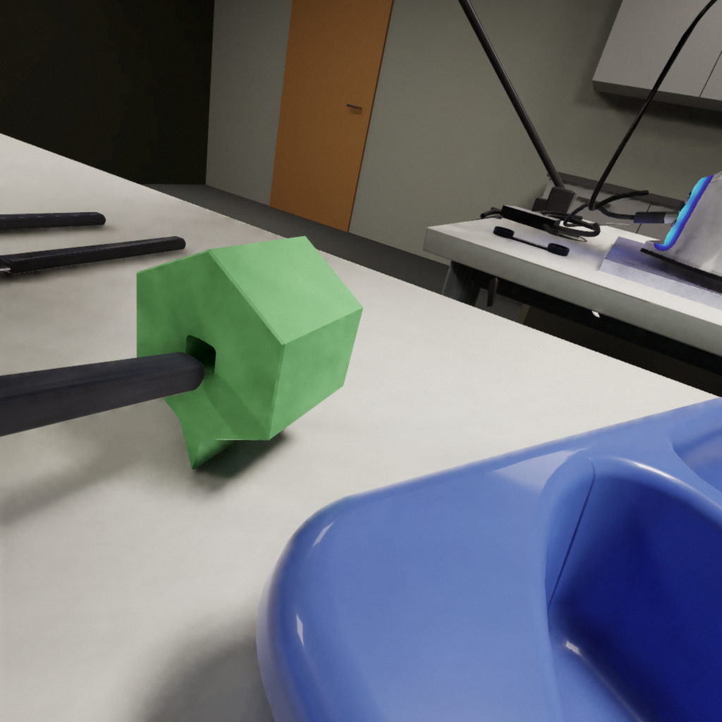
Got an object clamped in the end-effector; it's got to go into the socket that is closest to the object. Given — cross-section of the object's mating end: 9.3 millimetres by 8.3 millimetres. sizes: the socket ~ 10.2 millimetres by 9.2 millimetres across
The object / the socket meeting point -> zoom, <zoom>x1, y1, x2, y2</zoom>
<zoom>80, 300, 270, 490</zoom>
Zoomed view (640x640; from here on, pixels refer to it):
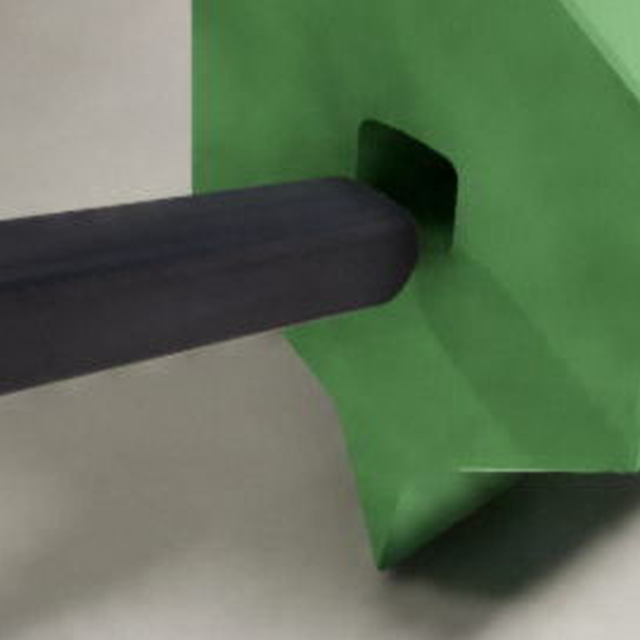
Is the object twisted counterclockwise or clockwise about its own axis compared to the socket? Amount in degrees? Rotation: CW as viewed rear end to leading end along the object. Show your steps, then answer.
Across its leading end, its midline runs from [374, 279] to [394, 190]
Matched to the socket, that would run from [373, 278] to [394, 190]
So it's rolled about 1° counterclockwise
Answer: counterclockwise, 1 deg
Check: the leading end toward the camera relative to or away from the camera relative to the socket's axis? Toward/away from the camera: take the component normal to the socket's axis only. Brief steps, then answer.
Leading end at [384, 235], socket at [405, 188]
Gap along the axis ≈ 1.9 mm
Pushed straight in, it lands at [403, 226]
Its miss has a component of 18.4 px away from the camera
Scale that way ≈ 8.46 px/mm
Offset = 18.4 / 8.46 = 2.2 mm
Answer: away
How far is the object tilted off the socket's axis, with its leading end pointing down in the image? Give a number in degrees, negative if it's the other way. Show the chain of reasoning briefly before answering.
Leading end at [384, 235]
20 mm back along its center line: [146, 280]
If it were straight, that would be at [145, 336]
The difference has a component of 51.3 px up in the image
At about 15.62 px/mm, that's 51.3 / 15.62 = 3.3 mm
Its rear end leans asin(3.3 / 20) = 9° that way, so its leading end points down in the image
Answer: 9
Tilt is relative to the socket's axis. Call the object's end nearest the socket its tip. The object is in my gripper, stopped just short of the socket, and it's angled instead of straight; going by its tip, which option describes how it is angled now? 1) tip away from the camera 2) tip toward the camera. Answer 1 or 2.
1
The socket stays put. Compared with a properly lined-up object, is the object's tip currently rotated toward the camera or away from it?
The tip is rotated 7° away from the camera.
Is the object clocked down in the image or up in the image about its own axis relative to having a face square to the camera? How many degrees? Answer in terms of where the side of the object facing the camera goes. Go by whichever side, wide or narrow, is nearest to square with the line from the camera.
down, 32 deg
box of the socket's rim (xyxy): [355, 120, 457, 254]
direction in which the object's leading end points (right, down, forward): [0.42, -0.13, 0.90]
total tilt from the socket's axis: 12 deg
